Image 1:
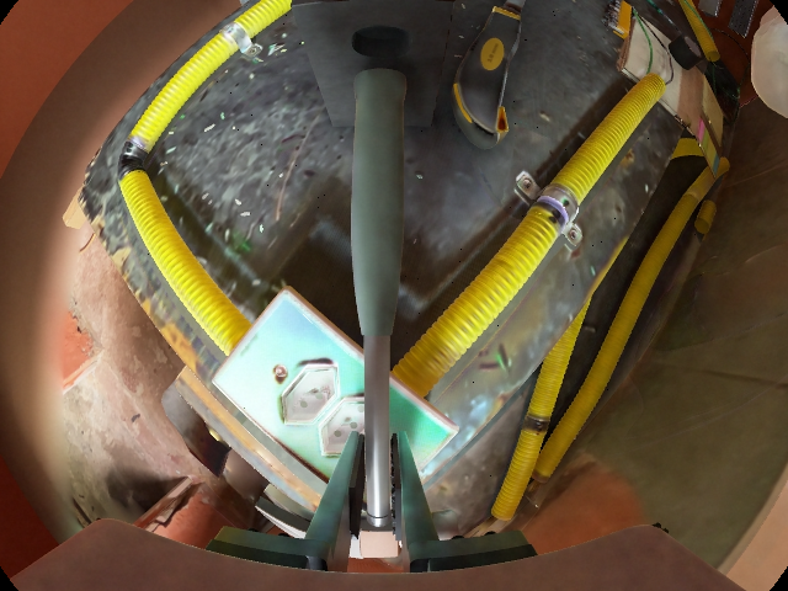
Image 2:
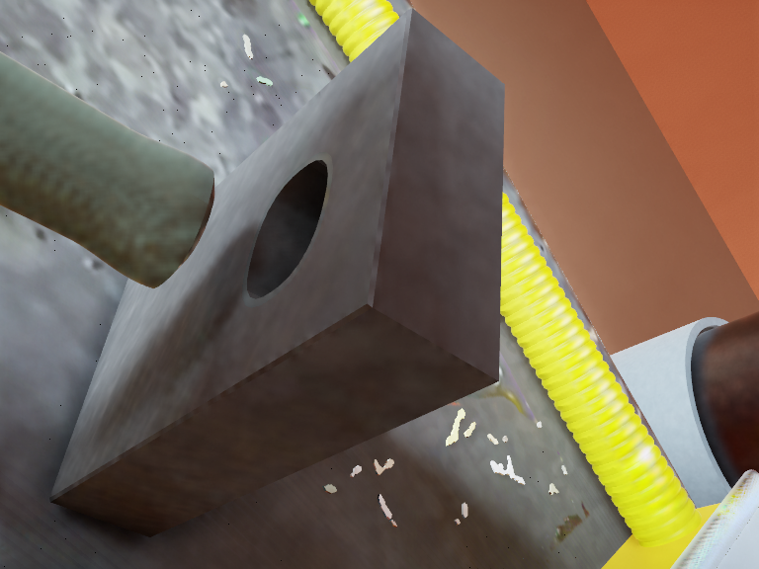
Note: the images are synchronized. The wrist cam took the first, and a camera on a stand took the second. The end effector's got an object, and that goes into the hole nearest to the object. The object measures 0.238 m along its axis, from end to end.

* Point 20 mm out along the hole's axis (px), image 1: (380, 71)
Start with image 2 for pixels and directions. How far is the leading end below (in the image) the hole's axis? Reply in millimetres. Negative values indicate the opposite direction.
9.8
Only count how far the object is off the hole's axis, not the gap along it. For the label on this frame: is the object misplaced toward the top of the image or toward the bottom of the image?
Bottom
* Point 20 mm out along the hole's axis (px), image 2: (191, 170)
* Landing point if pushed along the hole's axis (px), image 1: (381, 62)
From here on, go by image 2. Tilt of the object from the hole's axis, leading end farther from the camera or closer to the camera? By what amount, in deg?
0 degrees
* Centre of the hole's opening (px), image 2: (286, 227)
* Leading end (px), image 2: (188, 232)
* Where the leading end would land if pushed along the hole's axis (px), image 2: (240, 261)
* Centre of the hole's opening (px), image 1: (381, 42)
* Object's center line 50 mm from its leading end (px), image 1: (377, 164)
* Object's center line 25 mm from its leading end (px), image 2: (63, 163)
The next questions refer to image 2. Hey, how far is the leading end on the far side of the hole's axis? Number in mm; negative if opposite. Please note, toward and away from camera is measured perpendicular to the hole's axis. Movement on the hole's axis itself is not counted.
12.0
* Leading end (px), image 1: (381, 78)
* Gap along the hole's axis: 11.7 mm
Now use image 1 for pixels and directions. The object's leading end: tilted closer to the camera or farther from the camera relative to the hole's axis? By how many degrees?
0 degrees
